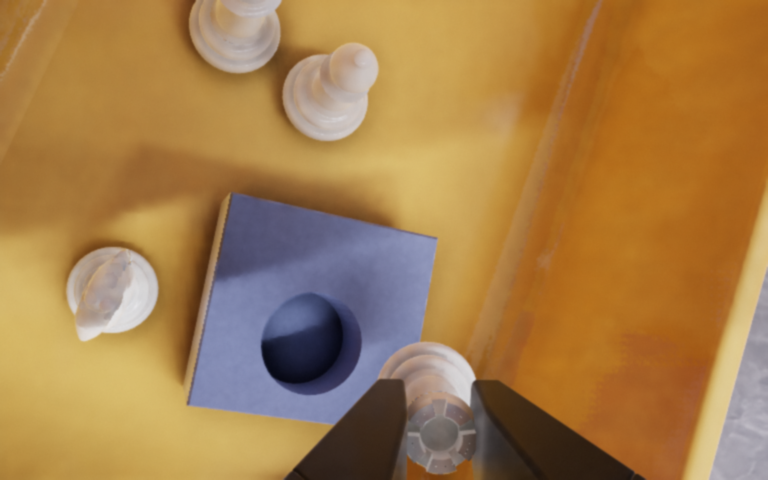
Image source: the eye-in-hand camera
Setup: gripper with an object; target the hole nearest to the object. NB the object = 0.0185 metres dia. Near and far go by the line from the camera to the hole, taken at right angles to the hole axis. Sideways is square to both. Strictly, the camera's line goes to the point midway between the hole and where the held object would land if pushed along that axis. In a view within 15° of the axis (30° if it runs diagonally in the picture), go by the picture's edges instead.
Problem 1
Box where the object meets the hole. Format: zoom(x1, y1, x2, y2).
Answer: zoom(170, 20, 630, 480)
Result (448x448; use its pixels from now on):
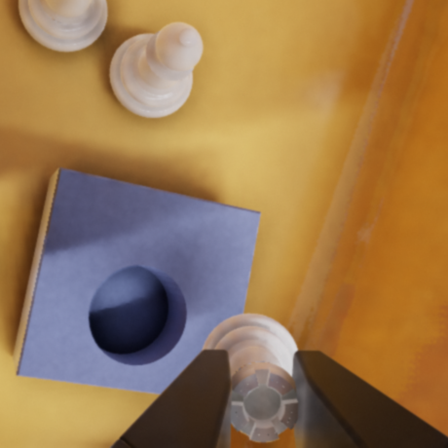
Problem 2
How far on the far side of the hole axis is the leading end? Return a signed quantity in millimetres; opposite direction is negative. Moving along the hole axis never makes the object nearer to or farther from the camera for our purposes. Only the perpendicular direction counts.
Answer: 18.3
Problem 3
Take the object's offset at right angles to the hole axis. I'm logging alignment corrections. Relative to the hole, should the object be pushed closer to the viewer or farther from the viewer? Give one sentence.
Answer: It should be pushed closer to the viewer.
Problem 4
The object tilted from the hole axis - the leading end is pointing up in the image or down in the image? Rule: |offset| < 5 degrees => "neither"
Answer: Up
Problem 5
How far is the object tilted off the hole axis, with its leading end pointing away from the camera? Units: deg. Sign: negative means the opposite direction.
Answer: 13
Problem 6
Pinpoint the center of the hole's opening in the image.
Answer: [138, 315]
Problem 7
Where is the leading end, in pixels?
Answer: [249, 360]
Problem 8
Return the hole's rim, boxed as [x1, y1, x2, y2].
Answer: [88, 265, 186, 365]
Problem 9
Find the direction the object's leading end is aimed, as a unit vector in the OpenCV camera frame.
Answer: [-0.02, -0.03, 1.00]
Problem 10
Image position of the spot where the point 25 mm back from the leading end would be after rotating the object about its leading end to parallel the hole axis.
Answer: [307, 386]
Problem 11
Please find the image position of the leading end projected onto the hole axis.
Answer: [162, 326]
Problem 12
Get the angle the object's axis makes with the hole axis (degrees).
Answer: 17 degrees
